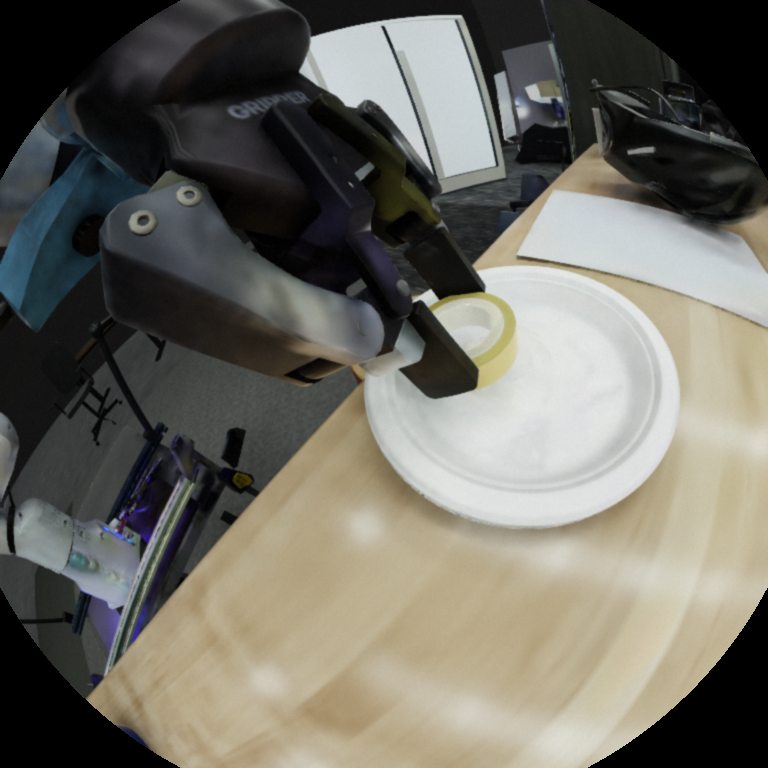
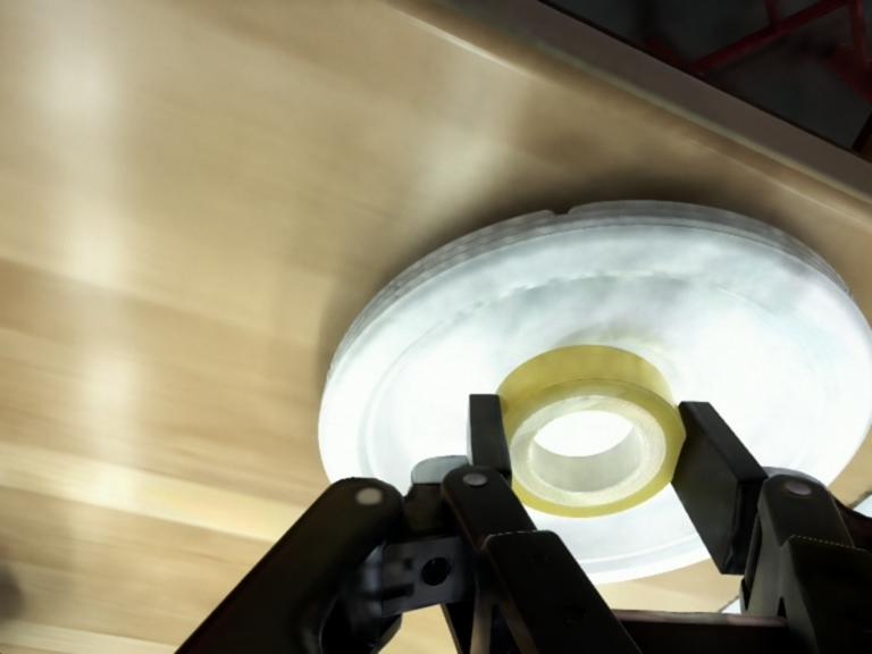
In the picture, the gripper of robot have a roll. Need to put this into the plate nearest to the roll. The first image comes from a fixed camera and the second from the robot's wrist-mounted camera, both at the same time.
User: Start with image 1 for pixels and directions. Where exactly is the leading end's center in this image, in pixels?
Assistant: (466, 348)
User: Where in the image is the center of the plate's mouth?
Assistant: (525, 350)
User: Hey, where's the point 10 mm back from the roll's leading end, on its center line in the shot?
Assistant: (460, 331)
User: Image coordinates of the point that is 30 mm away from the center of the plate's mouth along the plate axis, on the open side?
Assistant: (526, 295)
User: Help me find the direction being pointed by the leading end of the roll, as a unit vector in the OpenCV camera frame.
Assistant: [0.43, 0.58, 0.70]
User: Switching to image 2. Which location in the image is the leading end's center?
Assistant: (580, 417)
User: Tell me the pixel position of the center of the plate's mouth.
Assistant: (588, 454)
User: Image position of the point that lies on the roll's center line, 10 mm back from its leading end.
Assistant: (585, 445)
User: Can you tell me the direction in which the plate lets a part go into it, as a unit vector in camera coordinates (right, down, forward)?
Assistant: [-0.02, -0.67, 0.74]
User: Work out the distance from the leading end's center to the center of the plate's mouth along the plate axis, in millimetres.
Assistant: 8.3 mm
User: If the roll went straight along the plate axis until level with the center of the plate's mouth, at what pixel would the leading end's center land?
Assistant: (574, 392)
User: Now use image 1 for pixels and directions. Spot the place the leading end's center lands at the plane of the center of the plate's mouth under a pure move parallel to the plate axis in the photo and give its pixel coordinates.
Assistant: (468, 361)
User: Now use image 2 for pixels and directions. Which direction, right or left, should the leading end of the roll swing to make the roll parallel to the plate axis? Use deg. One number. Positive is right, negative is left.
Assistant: -1.5
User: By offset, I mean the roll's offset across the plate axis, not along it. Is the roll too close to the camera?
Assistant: Yes.
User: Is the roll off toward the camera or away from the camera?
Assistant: toward the camera
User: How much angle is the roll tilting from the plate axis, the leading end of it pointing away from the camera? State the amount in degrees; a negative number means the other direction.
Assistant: 7.5
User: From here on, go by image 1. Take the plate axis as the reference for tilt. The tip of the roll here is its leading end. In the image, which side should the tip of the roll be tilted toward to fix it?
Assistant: Left
